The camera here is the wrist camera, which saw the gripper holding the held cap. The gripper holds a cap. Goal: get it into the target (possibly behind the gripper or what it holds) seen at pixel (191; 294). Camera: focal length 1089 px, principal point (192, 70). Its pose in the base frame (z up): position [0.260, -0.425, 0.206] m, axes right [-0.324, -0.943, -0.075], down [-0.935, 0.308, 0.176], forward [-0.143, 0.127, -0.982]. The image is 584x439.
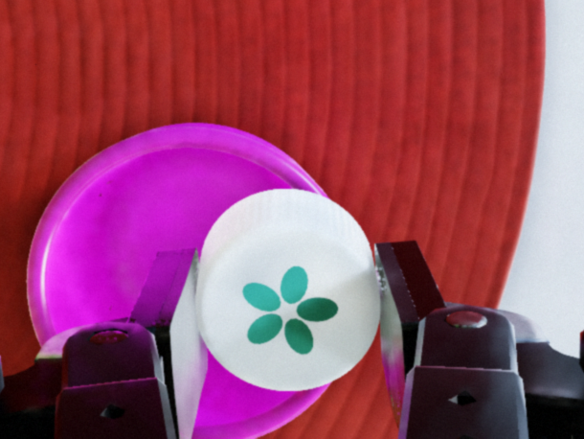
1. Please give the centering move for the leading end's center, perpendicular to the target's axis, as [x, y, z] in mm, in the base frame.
[-0.8, 17.8, 0.0]
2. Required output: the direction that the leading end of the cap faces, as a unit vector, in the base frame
[0.08, -0.02, -1.00]
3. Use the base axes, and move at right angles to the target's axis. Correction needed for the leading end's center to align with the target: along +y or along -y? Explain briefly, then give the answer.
Move right ≈ -16.0 mm, along [-0.40, -0.92, 0.00]
Move farther from the camera ≈ 7.8 mm, along [-0.92, 0.40, 0.00]
y: -16.0 × -0.92 + 7.8 × 0.4 = 17.8 mm
Final answer: +y
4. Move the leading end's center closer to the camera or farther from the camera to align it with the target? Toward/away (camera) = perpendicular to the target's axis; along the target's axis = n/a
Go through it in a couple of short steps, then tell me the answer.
Leading end at (286, 267), target at (191, 294)
Gap along the axis ≈ 2.9 mm
Pushed straight in, it lands at (286, 261)
Its miss has a component of 42.5 px closer to the camera
Scale that way ≈ 5.42 px/mm
Offset = 42.5 / 5.42 = 7.8 mm
Final answer: farther
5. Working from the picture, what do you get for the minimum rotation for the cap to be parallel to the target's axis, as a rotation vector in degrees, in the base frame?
[1, 5, 0]
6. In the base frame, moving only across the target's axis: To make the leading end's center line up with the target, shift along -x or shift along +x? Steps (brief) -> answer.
Move right ≈ -16.0 mm, along [-0.40, -0.92, 0.00]
Move farther from the camera ≈ 7.8 mm, along [-0.92, 0.40, 0.00]
x: -16.0 × -0.4 + 7.8 × -0.92 = -0.8 mm
Final answer: -x
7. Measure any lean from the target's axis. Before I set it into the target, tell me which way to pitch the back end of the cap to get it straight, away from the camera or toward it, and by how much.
Toward the camera by 5°
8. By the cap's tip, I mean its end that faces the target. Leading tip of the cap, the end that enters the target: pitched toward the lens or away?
Toward the lens
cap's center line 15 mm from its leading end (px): (287, 308)
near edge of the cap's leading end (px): (294, 186)
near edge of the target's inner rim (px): (203, 147)
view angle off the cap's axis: 25°
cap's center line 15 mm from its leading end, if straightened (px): (287, 301)
